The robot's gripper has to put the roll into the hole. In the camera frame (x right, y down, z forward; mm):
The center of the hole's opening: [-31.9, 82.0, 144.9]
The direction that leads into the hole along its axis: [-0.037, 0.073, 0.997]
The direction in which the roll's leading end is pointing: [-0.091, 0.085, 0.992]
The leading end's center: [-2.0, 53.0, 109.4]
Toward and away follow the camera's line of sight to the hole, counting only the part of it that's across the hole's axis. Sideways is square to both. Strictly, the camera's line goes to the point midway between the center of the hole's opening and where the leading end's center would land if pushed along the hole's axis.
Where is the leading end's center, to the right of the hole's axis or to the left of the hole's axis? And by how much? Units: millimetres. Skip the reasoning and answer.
Right, 22.5 mm
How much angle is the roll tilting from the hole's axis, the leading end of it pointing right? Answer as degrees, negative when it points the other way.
-3
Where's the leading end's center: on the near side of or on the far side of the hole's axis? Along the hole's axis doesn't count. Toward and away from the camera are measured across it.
Near side
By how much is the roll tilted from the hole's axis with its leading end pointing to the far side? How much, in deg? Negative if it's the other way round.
1
